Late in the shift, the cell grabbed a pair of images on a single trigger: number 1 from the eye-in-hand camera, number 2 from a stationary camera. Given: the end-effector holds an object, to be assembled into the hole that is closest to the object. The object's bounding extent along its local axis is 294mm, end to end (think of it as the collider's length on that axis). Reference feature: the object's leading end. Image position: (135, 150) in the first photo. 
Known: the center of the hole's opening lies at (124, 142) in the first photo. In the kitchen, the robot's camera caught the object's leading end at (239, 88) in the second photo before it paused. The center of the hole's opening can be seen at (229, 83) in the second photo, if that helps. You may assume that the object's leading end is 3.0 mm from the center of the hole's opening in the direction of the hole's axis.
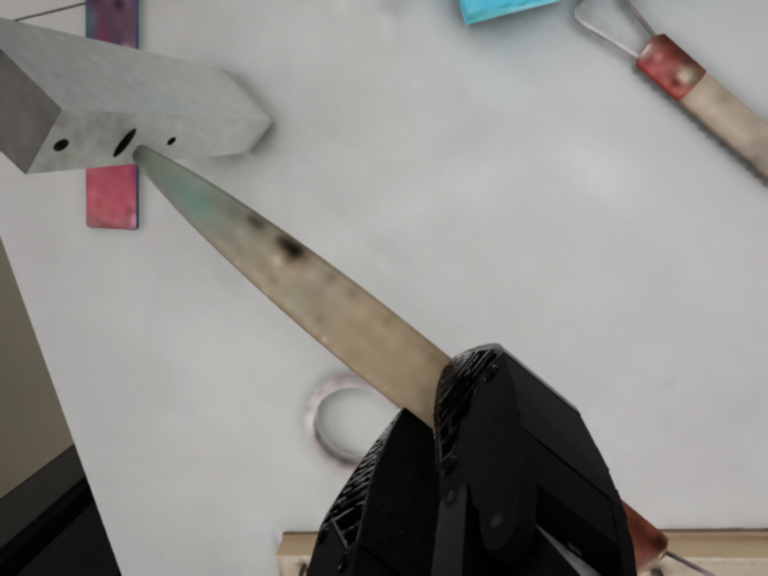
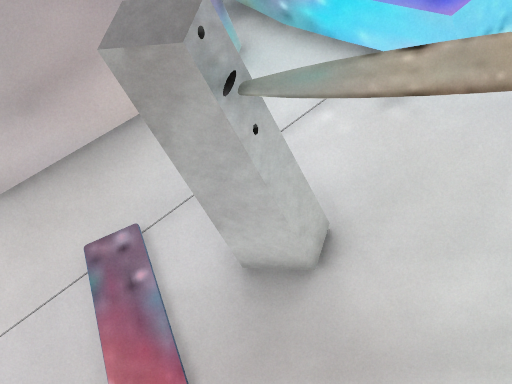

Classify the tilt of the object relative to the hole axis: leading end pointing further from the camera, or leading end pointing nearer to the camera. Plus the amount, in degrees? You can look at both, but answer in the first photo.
Further, 1°
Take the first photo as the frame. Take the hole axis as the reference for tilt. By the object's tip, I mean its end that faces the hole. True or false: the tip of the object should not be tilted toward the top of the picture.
False
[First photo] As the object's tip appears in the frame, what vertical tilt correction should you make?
Tip tilted up
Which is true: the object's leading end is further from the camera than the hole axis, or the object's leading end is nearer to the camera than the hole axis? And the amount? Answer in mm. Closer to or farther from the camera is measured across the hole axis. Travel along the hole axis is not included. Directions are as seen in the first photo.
Further, 2.3 mm
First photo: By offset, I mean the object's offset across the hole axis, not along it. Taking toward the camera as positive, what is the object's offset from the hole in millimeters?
-2.3 mm
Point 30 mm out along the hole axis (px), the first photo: (191, 208)
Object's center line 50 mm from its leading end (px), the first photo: (253, 245)
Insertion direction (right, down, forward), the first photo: [-0.69, -0.71, -0.10]
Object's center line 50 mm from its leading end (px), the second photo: (379, 74)
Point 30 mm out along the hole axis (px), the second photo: (308, 78)
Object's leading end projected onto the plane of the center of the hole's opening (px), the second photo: (231, 89)
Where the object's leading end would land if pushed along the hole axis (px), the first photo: (128, 144)
